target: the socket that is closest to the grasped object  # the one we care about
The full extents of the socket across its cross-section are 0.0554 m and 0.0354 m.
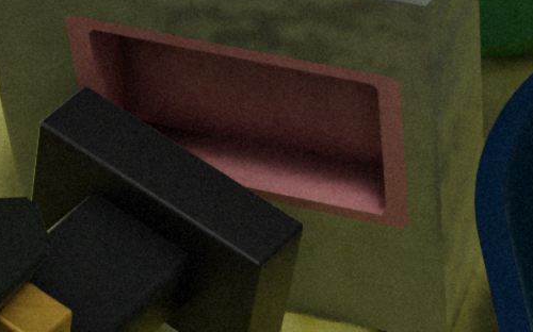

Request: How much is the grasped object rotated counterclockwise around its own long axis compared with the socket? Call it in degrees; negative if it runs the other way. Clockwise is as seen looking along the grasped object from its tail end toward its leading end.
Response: -10.4
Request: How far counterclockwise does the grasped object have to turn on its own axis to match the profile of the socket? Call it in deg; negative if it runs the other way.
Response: +10.4
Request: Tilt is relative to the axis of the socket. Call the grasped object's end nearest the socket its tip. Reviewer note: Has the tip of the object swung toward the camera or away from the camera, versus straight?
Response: The tip has swung 1.7° away from the camera.
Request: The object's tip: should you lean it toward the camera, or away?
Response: toward
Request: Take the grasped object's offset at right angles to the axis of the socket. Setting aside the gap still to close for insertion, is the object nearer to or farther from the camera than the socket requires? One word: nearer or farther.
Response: farther
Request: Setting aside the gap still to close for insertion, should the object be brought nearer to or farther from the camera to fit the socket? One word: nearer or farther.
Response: nearer
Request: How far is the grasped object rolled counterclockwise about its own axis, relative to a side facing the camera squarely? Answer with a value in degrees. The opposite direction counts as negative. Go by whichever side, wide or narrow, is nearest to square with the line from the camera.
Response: +25.2
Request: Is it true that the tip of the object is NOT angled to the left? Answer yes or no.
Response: yes
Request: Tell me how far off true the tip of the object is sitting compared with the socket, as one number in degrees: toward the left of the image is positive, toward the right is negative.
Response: -18.3°
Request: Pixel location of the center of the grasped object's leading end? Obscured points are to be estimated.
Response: (185, 206)
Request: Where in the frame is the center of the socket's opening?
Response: (239, 123)
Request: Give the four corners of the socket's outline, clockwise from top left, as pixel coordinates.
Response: (87, 28), (377, 85), (386, 216), (111, 158)
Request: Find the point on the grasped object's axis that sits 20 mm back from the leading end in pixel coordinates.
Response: (116, 267)
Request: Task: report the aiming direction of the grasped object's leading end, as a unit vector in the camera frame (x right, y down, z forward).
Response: [0.57, -0.51, 0.64]
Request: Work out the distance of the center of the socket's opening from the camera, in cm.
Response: 49.8 cm
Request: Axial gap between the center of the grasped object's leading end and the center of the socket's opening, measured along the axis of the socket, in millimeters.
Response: 16.8 mm
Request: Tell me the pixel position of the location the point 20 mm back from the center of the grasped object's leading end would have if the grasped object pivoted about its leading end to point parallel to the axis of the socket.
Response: (145, 288)
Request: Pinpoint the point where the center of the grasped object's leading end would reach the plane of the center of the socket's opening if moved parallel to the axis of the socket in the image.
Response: (216, 141)
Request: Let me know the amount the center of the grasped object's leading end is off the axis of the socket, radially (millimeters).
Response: 8.1
